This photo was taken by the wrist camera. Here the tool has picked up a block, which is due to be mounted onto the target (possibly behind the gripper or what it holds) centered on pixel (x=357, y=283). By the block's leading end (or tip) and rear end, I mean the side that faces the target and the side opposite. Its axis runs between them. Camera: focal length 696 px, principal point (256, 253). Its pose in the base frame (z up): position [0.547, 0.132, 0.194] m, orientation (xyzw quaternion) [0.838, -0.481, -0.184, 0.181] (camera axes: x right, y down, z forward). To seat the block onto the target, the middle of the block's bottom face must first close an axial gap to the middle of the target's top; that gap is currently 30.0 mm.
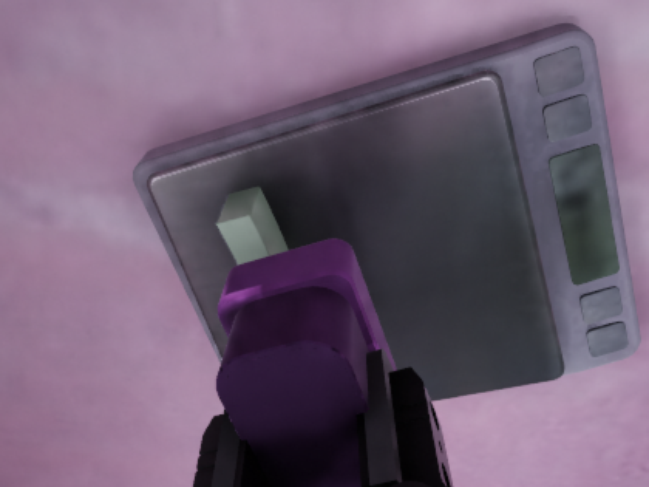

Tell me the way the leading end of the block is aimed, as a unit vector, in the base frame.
[-0.02, -0.01, -1.00]
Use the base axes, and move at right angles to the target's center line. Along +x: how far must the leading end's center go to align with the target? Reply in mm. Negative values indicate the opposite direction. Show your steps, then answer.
Move right ≈ 7.9 mm, along [0.49, -0.87, 0.00]
Move farther from the camera ≈ -3.1 mm, along [-0.87, -0.49, 0.00]
x: 7.9 × 0.49 + -3.1 × -0.87 = 6.6 mm
Answer: +6.6
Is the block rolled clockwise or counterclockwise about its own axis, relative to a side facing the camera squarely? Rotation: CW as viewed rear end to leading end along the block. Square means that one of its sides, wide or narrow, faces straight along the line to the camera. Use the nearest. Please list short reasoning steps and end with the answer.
Across its leading end, its midline runs from (268, 365) to (385, 337)
Square to the camera, that would run from (264, 345) to (388, 357)
So it's rolled about 23° counterclockwise
Answer: Counterclockwise
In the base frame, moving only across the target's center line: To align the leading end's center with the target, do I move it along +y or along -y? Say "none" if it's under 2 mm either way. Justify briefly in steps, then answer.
Move right ≈ 7.9 mm, along [0.49, -0.87, 0.00]
Move farther from the camera ≈ -3.1 mm, along [-0.87, -0.49, 0.00]
y: 7.9 × -0.87 + -3.1 × -0.49 = -5.4 mm
Answer: -y
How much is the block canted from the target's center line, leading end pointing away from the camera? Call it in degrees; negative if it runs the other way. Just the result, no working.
+1
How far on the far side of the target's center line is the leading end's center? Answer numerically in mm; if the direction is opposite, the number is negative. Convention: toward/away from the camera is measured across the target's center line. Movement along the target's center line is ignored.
+3.1
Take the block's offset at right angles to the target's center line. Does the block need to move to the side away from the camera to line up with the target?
No
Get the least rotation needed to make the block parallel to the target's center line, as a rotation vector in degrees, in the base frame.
[1, -1, 0]
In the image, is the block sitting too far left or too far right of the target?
Left
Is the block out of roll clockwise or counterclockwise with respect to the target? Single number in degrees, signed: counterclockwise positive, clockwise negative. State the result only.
+1
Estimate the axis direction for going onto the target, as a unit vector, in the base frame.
[0.00, 0.00, -1.00]
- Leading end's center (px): (325, 351)
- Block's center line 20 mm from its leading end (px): (321, 401)
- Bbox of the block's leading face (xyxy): [223, 230, 419, 451]
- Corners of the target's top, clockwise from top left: (134, 180), (502, 66), (568, 379), (255, 436)
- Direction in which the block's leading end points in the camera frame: [0.13, -0.46, 0.88]
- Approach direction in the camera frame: [0.13, -0.48, 0.87]
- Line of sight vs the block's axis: 36°
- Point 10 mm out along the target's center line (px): (357, 301)
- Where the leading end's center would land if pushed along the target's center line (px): (330, 290)
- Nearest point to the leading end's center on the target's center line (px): (357, 343)
